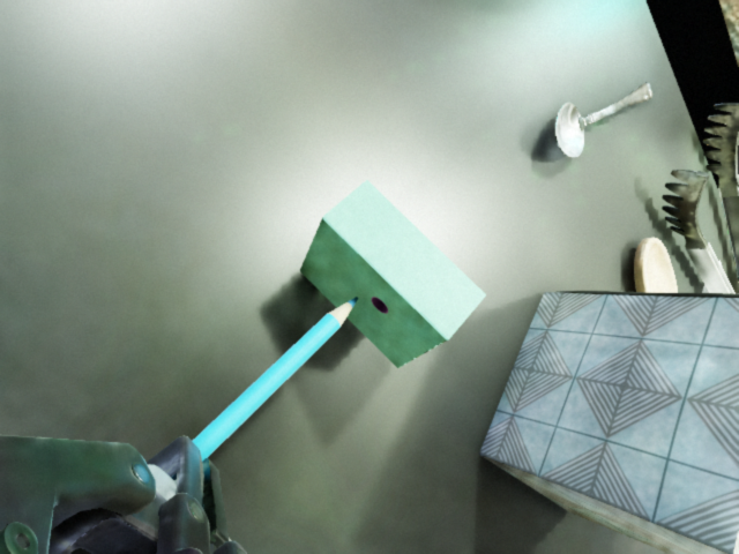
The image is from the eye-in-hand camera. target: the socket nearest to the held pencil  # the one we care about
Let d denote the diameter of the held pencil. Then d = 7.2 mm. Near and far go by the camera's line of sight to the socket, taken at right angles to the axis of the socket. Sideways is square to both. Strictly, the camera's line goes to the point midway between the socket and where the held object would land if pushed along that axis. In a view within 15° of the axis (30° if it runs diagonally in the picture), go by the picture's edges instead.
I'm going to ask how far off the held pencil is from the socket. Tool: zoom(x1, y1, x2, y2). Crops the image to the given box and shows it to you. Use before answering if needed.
zoom(310, 260, 430, 380)
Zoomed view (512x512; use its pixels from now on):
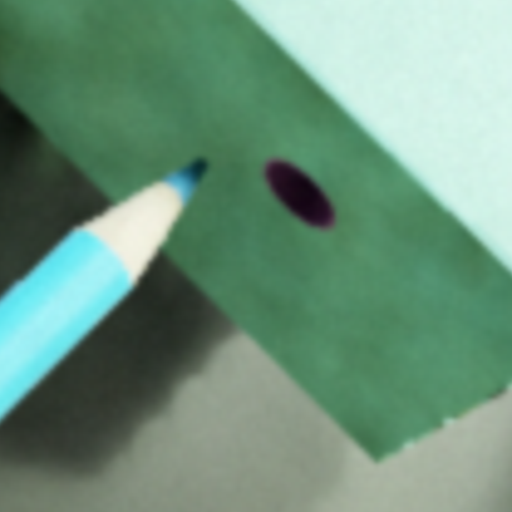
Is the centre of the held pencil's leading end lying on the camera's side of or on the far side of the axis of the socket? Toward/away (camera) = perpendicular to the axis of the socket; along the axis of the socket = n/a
far side
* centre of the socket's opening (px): (299, 194)
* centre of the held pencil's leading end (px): (206, 160)
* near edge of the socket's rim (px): (312, 181)
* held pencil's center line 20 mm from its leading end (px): (59, 301)
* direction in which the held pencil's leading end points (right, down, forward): [0.63, -0.60, 0.49]
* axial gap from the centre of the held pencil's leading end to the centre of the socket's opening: 3 mm
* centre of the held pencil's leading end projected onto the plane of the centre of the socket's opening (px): (230, 136)
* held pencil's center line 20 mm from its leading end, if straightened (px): (57, 306)
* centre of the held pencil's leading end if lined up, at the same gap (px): (275, 218)
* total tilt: 3.1 degrees
